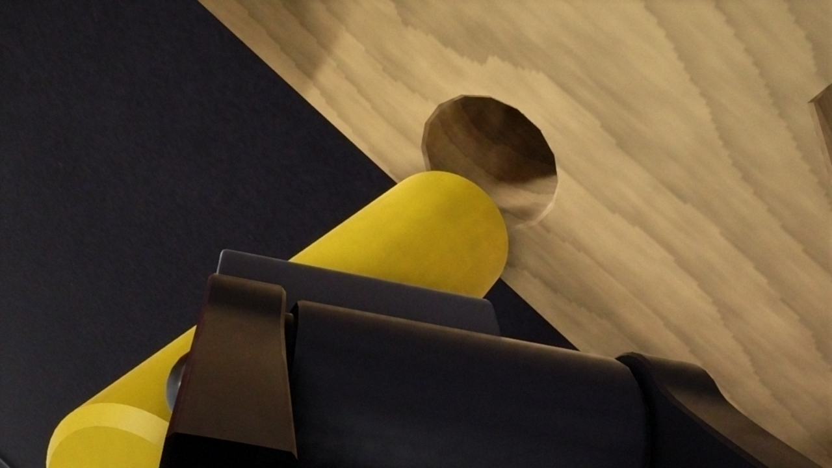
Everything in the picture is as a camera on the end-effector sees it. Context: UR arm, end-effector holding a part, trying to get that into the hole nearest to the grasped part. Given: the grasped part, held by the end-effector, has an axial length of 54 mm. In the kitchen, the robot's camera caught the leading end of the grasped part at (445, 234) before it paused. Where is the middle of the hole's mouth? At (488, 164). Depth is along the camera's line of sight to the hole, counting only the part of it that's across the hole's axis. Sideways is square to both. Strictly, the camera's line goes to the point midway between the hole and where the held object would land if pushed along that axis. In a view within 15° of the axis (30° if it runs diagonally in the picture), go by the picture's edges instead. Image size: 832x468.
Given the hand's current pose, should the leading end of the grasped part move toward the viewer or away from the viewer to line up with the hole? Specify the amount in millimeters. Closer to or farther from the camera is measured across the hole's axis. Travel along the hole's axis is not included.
8 mm toward
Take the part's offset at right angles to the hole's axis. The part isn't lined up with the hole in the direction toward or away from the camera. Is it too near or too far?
Too far
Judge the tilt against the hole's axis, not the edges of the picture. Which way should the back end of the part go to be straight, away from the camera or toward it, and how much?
Away from the camera, 17 degrees.
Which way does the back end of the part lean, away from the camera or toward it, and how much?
Toward the camera, 17 degrees.
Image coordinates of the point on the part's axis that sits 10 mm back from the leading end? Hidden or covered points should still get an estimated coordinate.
(410, 266)
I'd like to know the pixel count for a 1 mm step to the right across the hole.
9.1
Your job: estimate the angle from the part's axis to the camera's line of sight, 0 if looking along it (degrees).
29
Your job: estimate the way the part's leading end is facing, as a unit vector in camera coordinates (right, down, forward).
[0.38, -0.33, 0.86]
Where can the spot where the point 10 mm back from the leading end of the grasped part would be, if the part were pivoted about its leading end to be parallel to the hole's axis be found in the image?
(399, 284)
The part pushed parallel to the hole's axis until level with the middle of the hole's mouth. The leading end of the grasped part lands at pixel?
(462, 216)
